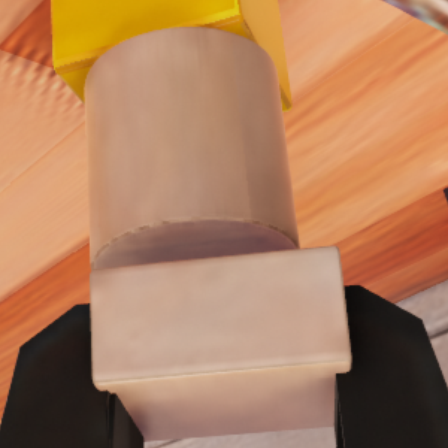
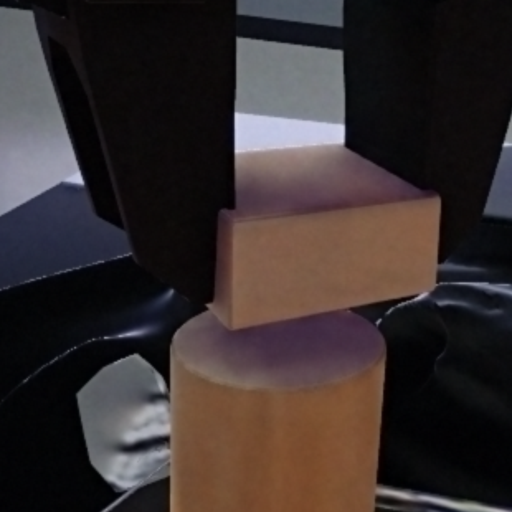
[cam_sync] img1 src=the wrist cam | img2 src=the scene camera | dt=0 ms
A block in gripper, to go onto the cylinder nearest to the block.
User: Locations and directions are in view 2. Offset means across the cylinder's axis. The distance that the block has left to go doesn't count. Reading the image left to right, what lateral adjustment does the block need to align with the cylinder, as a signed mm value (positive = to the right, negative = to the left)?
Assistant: -1 mm
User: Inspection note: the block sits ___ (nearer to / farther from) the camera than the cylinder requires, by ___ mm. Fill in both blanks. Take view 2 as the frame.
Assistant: Farther from, 6 mm
